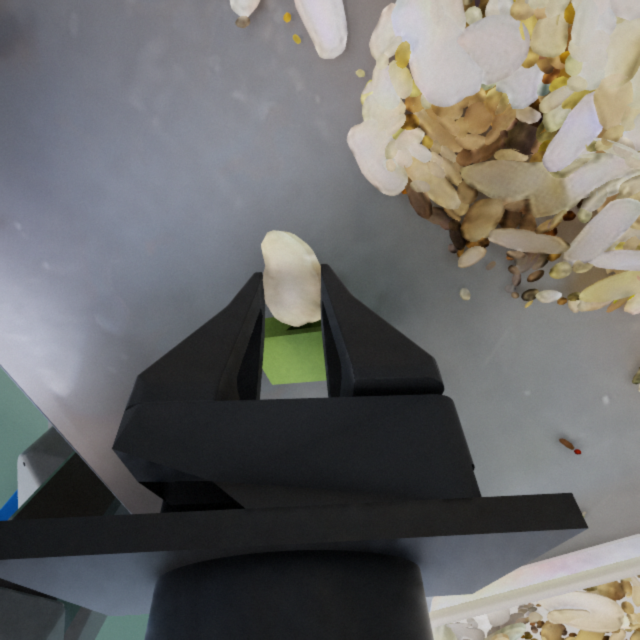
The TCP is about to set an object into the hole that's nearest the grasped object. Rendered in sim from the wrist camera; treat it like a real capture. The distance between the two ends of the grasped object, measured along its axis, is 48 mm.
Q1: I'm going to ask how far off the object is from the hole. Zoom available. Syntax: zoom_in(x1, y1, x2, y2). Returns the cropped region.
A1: zoom_in(210, 190, 400, 380)
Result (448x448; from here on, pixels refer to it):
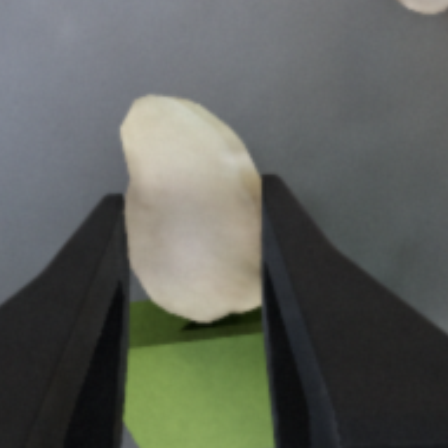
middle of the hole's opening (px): (246, 317)
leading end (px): (212, 319)
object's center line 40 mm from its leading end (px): (177, 138)
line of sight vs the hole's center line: 49°
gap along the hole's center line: 0.20 cm
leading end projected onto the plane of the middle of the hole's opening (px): (215, 327)

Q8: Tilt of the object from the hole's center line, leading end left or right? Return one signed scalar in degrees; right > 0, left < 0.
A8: -10

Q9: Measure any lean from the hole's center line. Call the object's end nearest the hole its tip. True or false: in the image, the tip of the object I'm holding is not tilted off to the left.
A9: False

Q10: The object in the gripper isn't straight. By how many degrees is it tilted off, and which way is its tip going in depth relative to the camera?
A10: 6°, tip away from the camera

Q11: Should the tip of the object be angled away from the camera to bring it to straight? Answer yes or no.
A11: no
